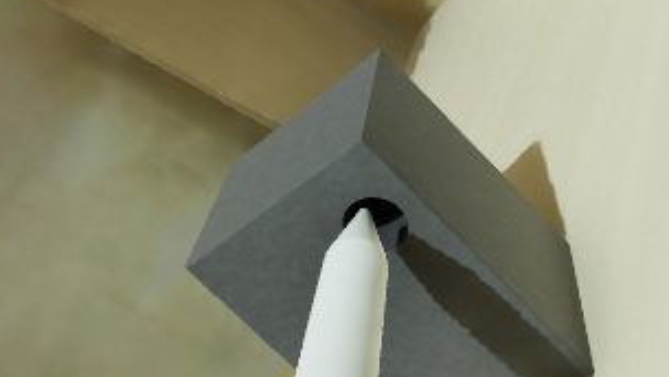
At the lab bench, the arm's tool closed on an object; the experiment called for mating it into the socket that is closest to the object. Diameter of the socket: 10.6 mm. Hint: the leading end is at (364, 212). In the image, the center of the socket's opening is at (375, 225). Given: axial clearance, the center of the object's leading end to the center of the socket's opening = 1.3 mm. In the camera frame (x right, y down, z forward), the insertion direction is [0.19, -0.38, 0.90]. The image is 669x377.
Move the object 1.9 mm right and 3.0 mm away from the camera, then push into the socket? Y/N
No. Swing the object's back end 10.2 degrees away from the camera, pivoting on its leading end. Then make that move, and push it straight in.
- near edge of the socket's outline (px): (379, 197)
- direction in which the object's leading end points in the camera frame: [0.16, -0.22, 0.96]
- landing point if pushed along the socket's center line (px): (365, 207)
